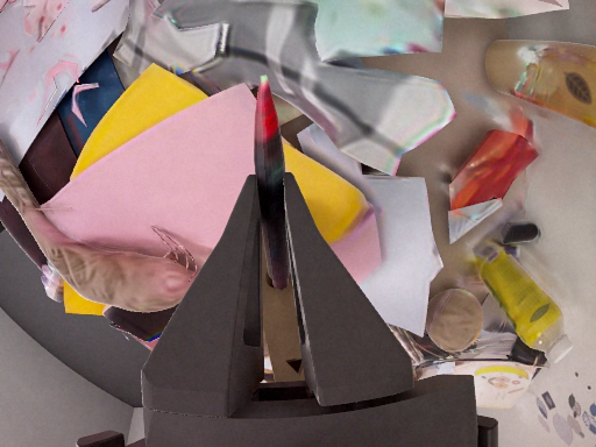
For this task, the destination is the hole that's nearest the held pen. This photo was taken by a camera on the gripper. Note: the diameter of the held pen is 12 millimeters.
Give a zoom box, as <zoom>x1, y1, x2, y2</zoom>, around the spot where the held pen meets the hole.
<zoom>230, 220, 350, 340</zoom>
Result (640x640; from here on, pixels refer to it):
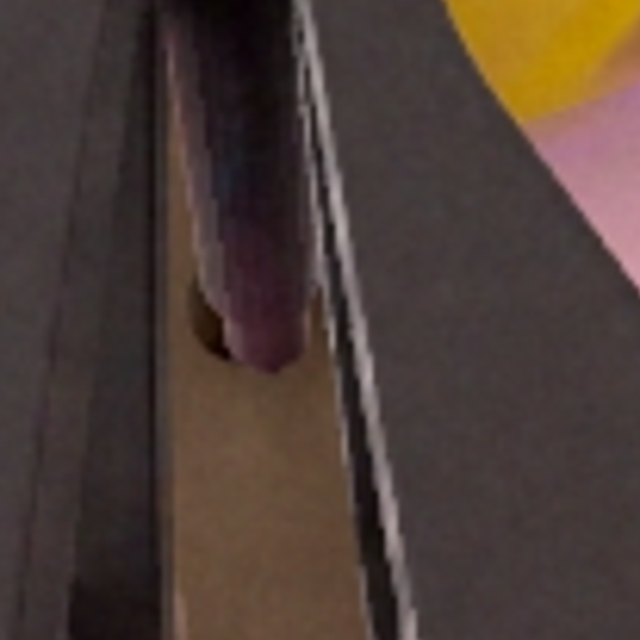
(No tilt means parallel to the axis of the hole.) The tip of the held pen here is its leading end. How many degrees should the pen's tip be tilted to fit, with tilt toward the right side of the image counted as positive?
-4°
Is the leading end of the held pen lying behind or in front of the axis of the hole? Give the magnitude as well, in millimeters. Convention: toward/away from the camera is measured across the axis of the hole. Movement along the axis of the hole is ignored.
in front, 7.6 mm
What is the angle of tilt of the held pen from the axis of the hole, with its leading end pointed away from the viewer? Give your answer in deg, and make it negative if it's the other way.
-13
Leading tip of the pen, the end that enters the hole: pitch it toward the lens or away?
Away
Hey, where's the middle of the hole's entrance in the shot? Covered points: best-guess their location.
[246, 306]
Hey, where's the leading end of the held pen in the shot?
[271, 370]
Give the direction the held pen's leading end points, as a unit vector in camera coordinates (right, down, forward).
[0.01, 0.71, 0.70]
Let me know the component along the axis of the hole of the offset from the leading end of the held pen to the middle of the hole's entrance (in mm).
0.2 mm
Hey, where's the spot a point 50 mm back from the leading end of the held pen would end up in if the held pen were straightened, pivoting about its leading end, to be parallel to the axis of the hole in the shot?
[277, 169]
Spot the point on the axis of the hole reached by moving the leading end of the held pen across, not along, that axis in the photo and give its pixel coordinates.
[246, 306]
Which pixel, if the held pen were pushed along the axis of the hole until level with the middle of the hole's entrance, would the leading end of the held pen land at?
[271, 371]
